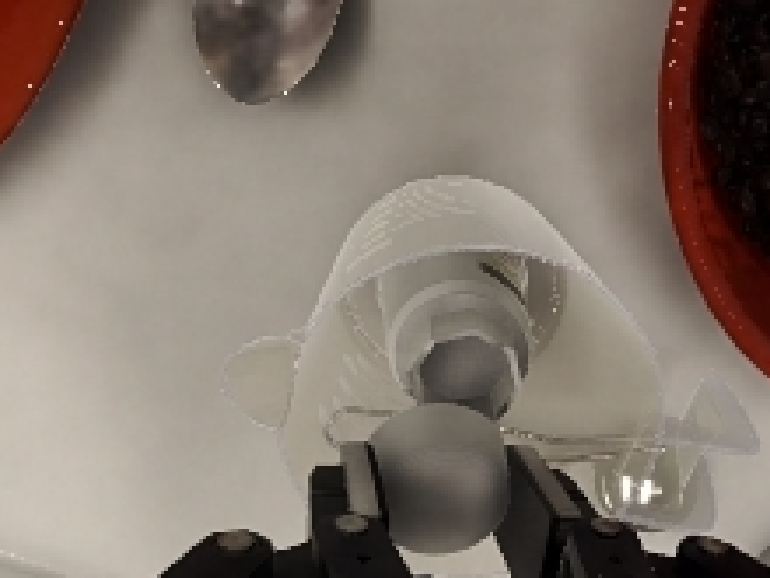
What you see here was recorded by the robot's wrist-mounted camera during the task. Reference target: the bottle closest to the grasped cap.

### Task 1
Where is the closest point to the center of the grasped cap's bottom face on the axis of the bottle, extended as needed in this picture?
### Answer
(469, 415)
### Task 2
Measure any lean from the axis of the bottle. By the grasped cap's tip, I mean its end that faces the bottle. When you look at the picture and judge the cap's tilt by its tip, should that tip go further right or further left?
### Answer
The tip should go further right.
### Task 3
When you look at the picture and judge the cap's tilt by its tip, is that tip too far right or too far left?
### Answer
The tip is too far left.
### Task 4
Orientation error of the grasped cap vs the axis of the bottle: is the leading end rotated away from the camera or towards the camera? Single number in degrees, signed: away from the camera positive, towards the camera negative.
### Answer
-6
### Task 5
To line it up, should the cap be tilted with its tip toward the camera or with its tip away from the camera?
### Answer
Tilt it 6° with its tip away from the camera.
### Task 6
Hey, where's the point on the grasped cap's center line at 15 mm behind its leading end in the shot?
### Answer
(443, 511)
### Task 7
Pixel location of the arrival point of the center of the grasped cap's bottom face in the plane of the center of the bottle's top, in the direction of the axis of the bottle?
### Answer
(431, 428)
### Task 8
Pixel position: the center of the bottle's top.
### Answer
(465, 381)
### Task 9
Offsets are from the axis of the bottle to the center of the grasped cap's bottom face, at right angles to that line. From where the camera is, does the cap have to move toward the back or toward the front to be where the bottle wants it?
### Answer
front
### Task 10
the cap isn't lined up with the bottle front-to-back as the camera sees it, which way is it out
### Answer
back, away from the camera
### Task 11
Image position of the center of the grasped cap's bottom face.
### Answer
(433, 463)
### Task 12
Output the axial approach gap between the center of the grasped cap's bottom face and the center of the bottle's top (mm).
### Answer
14.3 mm
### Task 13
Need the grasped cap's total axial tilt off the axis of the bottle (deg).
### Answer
8°
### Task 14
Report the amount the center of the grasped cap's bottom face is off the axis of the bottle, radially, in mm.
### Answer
14.3 mm
